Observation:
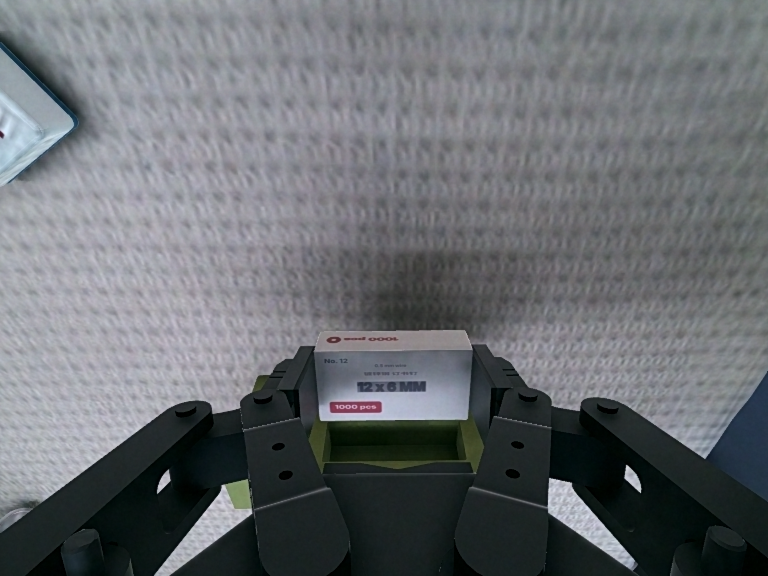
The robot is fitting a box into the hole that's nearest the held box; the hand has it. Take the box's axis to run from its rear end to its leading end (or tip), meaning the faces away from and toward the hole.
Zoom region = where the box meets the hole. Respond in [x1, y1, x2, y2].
[290, 280, 540, 530]
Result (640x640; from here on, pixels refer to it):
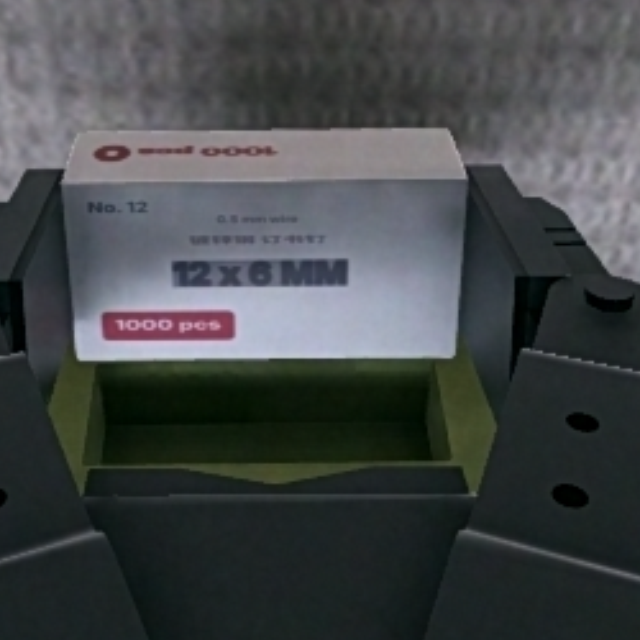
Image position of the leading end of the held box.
x=264, y=327
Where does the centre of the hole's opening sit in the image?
x=265, y=409
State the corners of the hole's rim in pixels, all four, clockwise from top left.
x=96, y=363, x=433, y=358, x=452, y=461, x=81, y=465
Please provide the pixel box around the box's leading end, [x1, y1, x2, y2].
[75, 295, 456, 362]
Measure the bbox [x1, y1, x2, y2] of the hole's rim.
[81, 358, 452, 465]
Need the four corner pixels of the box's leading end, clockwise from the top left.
x=90, y=298, x=438, y=295, x=456, y=359, x=75, y=362
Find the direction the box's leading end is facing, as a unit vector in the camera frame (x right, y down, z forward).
[0.01, 0.93, 0.37]
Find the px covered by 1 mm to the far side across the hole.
5.1
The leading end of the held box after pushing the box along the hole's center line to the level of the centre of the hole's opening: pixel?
x=266, y=437
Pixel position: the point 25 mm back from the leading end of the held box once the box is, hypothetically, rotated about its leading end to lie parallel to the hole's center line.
x=262, y=206
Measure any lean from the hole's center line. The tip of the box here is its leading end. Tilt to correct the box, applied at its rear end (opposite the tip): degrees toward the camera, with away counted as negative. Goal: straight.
12°
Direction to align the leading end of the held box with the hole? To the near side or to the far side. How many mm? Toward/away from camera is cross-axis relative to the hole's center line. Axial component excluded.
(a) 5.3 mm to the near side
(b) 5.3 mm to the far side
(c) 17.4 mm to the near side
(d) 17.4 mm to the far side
b
